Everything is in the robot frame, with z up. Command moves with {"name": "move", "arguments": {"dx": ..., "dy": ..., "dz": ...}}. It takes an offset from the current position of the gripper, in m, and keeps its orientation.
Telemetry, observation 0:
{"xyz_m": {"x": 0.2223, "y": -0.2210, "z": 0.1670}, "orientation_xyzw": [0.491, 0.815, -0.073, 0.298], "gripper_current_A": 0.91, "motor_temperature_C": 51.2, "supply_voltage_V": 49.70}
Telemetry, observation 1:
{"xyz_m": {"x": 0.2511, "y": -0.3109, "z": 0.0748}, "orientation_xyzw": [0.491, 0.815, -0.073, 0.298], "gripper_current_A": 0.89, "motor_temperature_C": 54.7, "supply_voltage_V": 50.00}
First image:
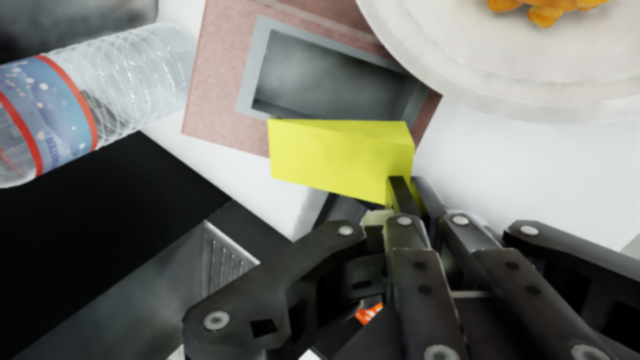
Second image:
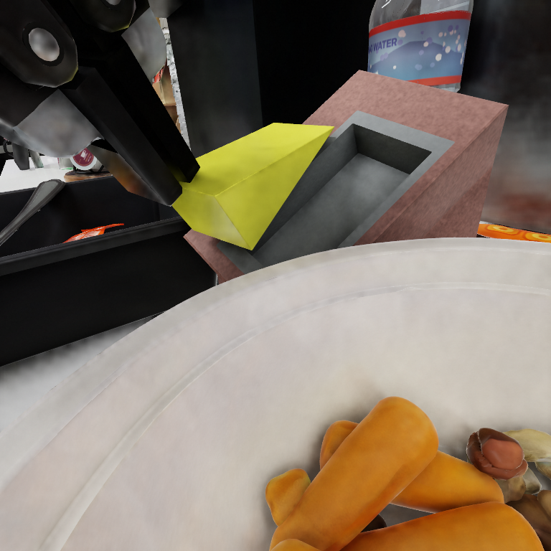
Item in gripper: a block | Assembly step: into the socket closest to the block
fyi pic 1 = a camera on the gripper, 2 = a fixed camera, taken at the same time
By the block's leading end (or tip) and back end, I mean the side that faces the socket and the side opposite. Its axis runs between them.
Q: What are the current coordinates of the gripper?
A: {"x": 0.2511, "y": -0.3109, "z": 0.0748}
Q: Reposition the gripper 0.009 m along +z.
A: {"name": "move", "arguments": {"dx": 0.0000, "dy": 0.0000, "dz": 0.0090}}
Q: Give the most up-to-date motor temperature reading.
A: 54.7 C
